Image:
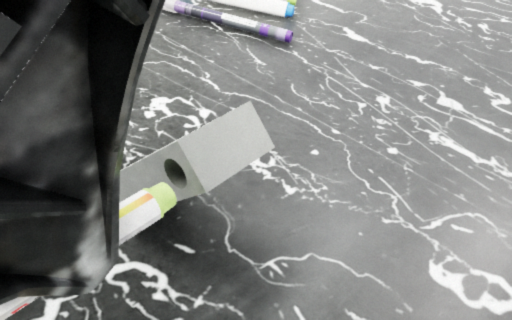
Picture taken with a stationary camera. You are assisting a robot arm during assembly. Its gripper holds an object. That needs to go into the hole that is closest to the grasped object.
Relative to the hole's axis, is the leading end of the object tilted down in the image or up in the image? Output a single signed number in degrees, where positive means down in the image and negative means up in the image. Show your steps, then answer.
Leading end at x=168, y=193
10 mm back along its center line: x=143, y=208
If it were straight, that would be at x=143, y=209
The difference has a component of 0.1 px up in the image
At about 3.21 px/mm, that's 0.1 / 3.21 = 0.0 mm
Its back end leans asin(0.0 / 10) = 0° that way
So: 0
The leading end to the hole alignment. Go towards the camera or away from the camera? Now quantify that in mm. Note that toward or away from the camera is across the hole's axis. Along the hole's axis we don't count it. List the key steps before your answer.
Leading end at x=168, y=193, hole at x=175, y=173
Gap along the axis ≈ 9.5 mm
Pushed straight in, it lands at x=189, y=180
Its miss has a component of 9.1 px towards the camera
Scale that way ≈ 1.44 px/mm
Offset = 9.1 / 1.44 = 6.3 mm
So: away, 6.3 mm
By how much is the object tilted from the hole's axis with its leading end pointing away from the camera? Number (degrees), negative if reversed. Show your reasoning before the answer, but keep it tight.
If it were straight, the object would be seen about 63° from end-on
It's seen about 63° from end-on
Its back end leans 63 - 63 = 0°
So: 0
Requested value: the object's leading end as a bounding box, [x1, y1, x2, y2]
[159, 181, 177, 205]
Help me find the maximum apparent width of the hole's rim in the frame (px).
34 px
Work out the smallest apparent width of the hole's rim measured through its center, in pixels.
16 px
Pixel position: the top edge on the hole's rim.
x=166, y=159
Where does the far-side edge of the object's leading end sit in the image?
x=162, y=196
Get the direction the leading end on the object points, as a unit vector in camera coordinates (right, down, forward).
[0.66, -0.43, 0.62]
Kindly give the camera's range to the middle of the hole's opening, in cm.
16.8 cm
